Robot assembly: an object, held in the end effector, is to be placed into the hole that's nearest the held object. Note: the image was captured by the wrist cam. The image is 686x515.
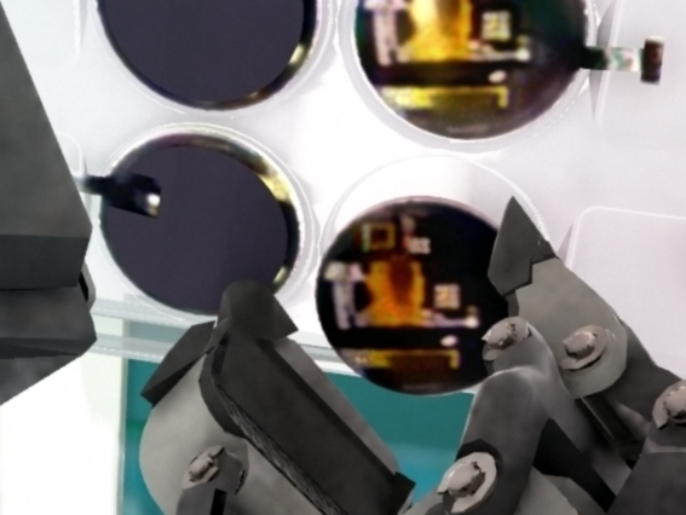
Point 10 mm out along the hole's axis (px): (432, 285)
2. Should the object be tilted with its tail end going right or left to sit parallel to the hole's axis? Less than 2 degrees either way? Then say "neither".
neither
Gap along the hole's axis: 6.3 mm
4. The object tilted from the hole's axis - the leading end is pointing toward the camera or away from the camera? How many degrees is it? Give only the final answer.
5 degrees away
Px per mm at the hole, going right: 4.6
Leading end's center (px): (423, 295)
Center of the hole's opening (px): (435, 261)
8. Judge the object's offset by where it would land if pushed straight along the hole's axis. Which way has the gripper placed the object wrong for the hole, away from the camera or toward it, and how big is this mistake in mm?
Away from the camera, 5.0 mm.
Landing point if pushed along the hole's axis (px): (425, 280)
